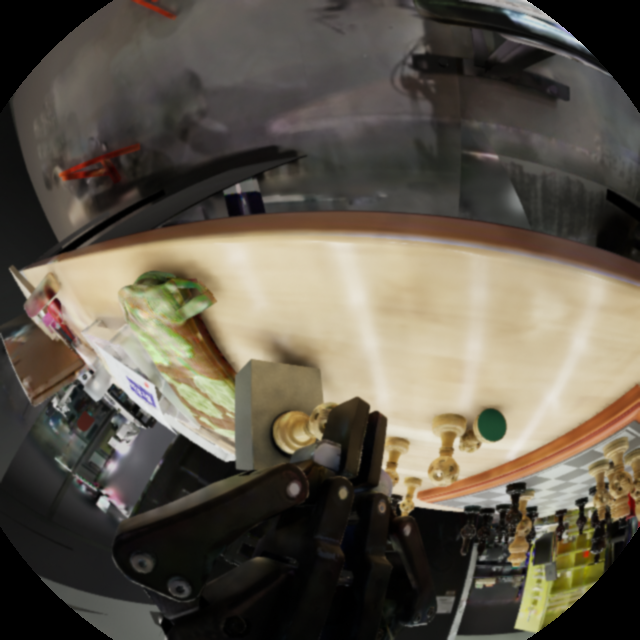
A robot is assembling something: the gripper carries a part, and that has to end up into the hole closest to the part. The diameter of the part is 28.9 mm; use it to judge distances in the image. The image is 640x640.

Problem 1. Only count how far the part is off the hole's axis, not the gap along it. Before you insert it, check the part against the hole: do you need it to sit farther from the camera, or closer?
Farther
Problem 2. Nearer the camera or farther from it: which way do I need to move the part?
Farther from it.
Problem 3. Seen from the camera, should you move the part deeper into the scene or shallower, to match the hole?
Deeper
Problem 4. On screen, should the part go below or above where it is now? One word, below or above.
below
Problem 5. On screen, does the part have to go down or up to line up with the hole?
Down
